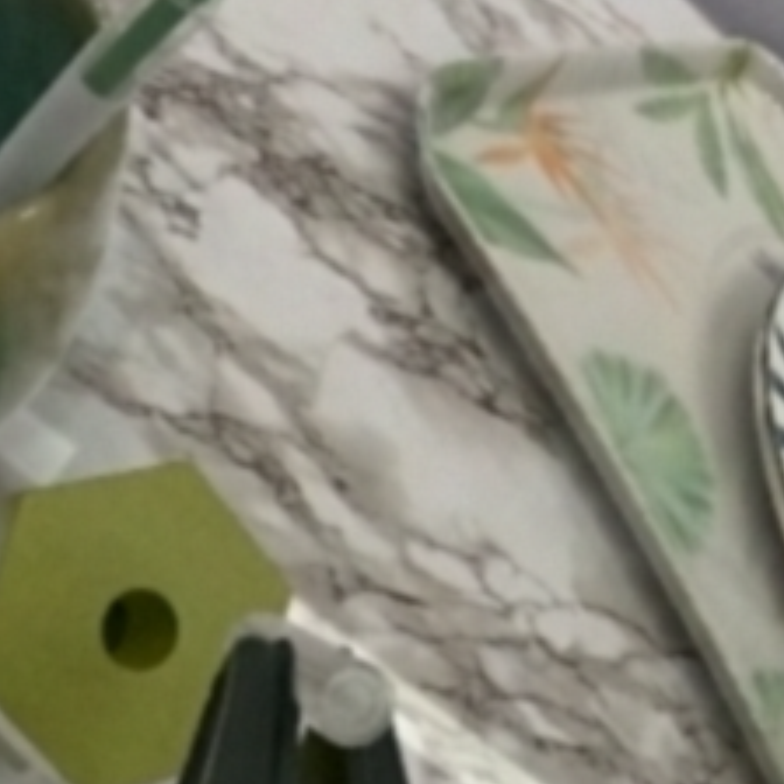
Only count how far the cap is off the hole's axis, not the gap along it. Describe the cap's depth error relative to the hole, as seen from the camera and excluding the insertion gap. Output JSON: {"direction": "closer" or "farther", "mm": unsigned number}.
{"direction": "farther", "mm": 4.9}
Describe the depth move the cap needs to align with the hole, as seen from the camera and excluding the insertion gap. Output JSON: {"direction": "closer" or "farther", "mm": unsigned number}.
{"direction": "closer", "mm": 4.9}
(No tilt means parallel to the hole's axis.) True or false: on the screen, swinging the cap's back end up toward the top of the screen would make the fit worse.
False
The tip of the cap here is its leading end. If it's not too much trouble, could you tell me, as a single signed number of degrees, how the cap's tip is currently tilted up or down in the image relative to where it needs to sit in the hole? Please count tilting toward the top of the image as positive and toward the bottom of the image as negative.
+6°
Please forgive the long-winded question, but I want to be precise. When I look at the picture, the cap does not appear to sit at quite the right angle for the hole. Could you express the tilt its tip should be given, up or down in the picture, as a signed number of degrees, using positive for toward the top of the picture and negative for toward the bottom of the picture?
-6°
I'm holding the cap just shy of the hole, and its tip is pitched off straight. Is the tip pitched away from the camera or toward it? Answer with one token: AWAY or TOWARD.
AWAY
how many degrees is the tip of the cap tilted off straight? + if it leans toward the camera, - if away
-13°
